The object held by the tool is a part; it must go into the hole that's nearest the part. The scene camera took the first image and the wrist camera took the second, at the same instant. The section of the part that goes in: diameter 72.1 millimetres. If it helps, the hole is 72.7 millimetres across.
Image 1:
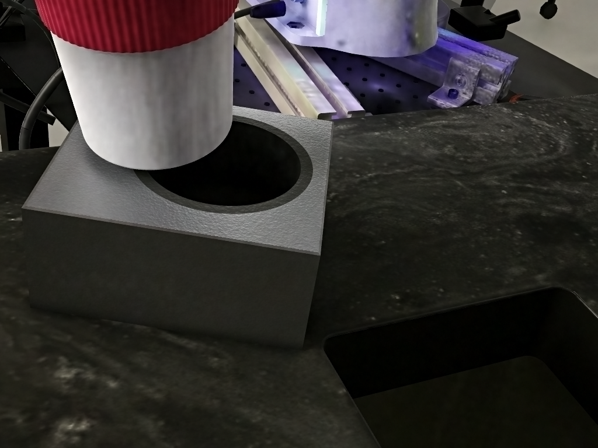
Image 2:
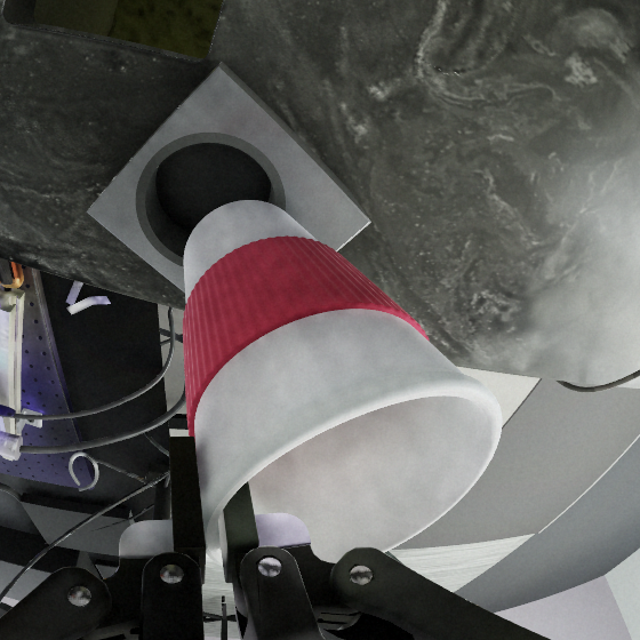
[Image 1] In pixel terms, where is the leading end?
(158, 122)

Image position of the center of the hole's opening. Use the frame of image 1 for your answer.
(223, 159)

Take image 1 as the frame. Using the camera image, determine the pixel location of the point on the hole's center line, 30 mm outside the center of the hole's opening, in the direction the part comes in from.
(228, 102)

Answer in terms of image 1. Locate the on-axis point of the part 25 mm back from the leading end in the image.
(151, 77)

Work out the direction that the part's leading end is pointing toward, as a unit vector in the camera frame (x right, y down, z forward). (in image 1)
[-0.01, 0.70, 0.72]

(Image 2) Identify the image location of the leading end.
(244, 257)

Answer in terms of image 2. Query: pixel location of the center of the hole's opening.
(209, 206)

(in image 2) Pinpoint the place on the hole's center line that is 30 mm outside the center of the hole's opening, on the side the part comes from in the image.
(206, 229)

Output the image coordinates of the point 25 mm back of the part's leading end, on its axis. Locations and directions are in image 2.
(254, 278)

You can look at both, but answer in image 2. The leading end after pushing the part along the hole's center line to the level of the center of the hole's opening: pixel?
(244, 248)

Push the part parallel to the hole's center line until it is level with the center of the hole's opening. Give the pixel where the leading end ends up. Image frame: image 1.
(157, 142)

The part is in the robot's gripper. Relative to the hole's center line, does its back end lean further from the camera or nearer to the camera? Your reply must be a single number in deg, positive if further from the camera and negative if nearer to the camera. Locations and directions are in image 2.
-3

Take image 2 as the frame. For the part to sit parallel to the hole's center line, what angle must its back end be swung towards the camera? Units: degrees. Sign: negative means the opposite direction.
-3

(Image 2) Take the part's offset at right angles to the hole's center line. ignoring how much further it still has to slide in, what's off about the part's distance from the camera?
it's too far

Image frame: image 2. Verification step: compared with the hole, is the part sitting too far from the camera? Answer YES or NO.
YES

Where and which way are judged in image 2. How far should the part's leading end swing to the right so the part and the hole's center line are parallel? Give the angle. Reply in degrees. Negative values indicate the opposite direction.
11

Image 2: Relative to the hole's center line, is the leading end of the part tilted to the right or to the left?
Left

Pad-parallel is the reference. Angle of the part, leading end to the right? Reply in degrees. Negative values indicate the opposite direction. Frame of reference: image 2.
-4

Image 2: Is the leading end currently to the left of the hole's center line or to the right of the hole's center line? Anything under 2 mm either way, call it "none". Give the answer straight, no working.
Right

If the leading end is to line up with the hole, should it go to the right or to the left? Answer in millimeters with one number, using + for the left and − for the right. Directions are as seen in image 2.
20.4

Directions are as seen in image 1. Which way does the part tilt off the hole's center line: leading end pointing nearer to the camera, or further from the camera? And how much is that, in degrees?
8° further

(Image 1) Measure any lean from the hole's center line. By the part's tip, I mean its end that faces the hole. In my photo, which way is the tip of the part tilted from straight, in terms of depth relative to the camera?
Away from the camera
